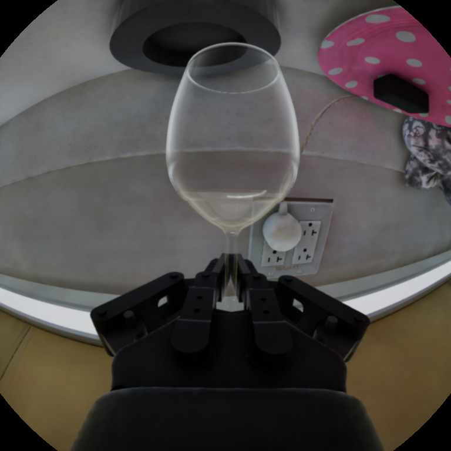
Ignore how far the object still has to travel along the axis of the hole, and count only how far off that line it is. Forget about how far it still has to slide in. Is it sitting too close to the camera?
No

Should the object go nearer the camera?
Yes

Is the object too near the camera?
No

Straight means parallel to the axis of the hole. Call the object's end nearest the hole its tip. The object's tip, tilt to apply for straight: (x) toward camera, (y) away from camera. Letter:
x

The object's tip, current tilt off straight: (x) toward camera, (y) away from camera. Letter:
y

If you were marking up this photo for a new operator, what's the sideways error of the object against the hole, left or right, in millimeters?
Right, 27.0 mm

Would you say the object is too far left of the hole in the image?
No

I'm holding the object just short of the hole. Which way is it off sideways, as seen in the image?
Right.
